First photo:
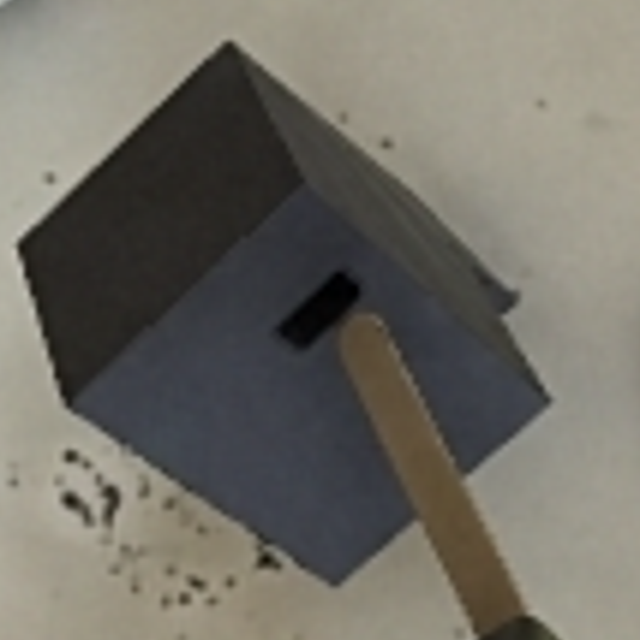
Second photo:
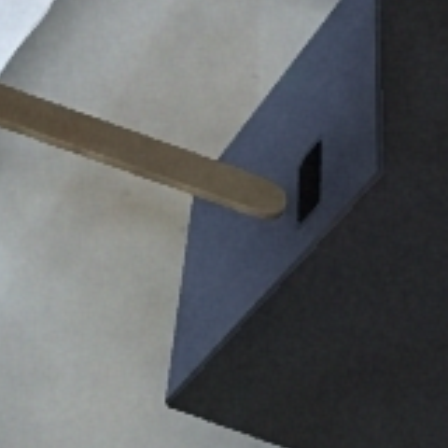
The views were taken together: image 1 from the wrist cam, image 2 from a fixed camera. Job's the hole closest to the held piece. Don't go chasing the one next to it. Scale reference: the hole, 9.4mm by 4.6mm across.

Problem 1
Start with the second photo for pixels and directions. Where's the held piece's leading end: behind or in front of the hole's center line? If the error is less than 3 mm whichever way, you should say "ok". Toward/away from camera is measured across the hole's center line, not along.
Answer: ok
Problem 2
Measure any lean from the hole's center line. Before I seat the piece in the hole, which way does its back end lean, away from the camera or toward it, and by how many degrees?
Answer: Away from the camera, by 9 degrees.
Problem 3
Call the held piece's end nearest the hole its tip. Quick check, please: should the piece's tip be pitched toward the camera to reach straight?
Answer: No
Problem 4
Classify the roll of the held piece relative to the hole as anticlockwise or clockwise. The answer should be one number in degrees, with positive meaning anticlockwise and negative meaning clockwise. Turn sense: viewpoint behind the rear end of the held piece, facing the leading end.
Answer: 8
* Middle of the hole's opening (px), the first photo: (320, 311)
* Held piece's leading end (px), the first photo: (352, 321)
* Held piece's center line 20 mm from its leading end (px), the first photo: (418, 457)
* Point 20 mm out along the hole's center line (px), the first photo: (376, 423)
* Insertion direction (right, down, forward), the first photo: [-0.32, -0.63, 0.71]
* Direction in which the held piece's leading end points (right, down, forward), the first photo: [-0.36, -0.74, 0.57]
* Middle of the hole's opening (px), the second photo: (309, 182)
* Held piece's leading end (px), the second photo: (284, 205)
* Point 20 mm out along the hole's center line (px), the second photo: (129, 100)
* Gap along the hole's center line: 1 mm
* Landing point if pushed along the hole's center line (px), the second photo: (294, 210)
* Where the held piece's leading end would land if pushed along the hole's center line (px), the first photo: (348, 315)
